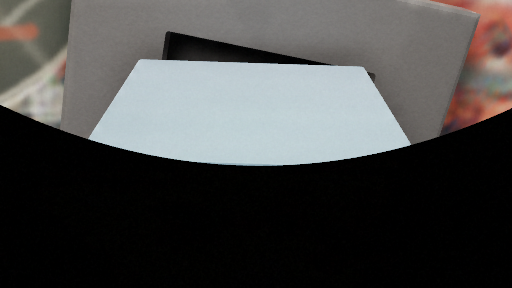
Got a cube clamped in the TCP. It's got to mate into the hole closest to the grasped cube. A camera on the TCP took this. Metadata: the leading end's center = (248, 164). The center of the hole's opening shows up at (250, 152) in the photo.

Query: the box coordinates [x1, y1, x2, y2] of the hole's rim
[137, 30, 376, 256]
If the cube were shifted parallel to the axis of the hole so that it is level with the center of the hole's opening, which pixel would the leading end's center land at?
(248, 154)
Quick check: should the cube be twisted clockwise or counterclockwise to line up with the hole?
clockwise
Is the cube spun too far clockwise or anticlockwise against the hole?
anticlockwise
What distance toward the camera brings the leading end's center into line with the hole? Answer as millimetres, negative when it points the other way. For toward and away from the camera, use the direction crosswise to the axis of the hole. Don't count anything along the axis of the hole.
1
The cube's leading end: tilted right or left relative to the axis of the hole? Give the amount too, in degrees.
0°
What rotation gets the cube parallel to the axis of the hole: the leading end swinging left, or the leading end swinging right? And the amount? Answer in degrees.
0°
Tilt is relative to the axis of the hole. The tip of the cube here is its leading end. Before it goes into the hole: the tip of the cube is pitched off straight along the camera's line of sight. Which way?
Toward the lens
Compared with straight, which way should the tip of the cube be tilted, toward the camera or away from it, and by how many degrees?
Away from the camera, 4°
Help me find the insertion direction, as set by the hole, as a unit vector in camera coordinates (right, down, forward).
[-0.01, -0.36, 0.93]
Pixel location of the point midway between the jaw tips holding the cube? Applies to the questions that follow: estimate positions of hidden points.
(243, 202)
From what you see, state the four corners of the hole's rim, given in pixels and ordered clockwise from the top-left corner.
(166, 30), (376, 73), (323, 256), (137, 223)
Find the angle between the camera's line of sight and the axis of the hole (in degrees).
22
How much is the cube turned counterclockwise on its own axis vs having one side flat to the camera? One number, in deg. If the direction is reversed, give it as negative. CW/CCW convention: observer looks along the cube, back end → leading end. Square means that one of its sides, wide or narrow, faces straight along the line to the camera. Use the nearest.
-1
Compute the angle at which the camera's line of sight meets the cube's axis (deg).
27
